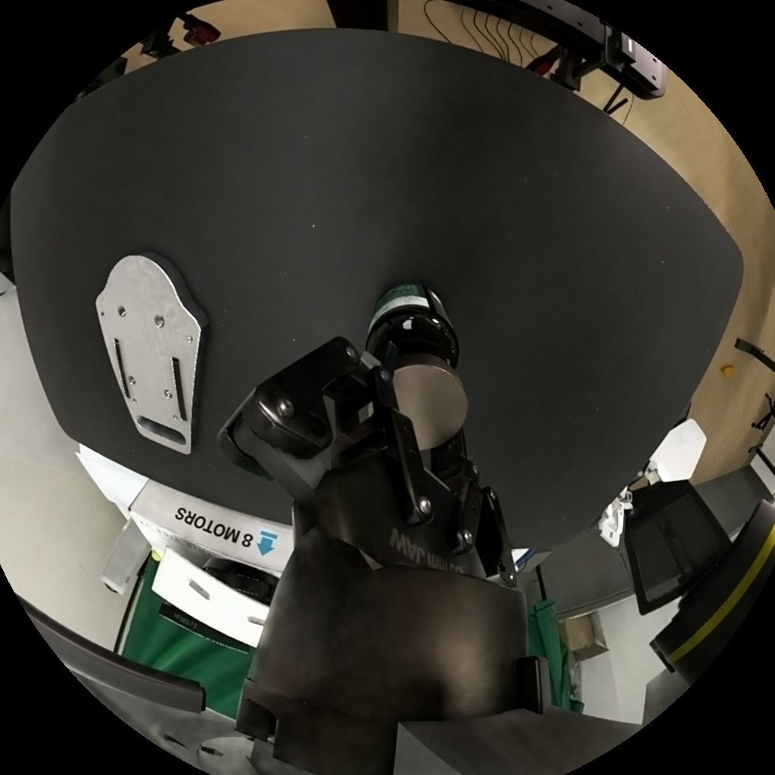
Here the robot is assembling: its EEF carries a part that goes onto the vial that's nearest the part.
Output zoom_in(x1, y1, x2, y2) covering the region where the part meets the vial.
zoom_in(330, 280, 500, 450)
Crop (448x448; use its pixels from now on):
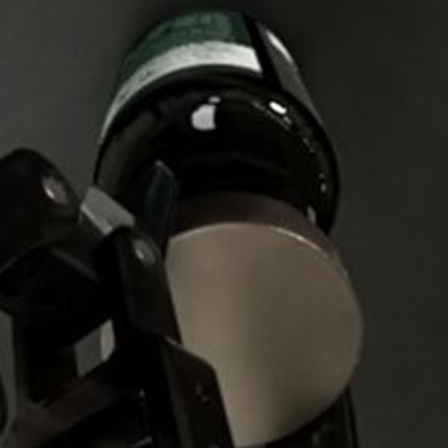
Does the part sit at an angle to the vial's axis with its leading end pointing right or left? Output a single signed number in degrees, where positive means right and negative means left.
-1
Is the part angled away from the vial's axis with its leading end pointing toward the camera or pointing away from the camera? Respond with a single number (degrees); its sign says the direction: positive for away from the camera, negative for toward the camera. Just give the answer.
5
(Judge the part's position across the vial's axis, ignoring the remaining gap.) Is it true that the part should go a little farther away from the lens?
No
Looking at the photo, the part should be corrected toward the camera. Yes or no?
Yes
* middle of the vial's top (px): [222, 250]
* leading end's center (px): [227, 304]
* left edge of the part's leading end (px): [107, 316]
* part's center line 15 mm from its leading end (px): [231, 339]
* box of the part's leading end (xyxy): [106, 191, 345, 402]
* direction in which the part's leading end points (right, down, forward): [0.03, -0.45, 0.89]
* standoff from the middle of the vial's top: 0.53 cm
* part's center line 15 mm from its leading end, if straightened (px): [230, 344]
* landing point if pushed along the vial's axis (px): [225, 291]
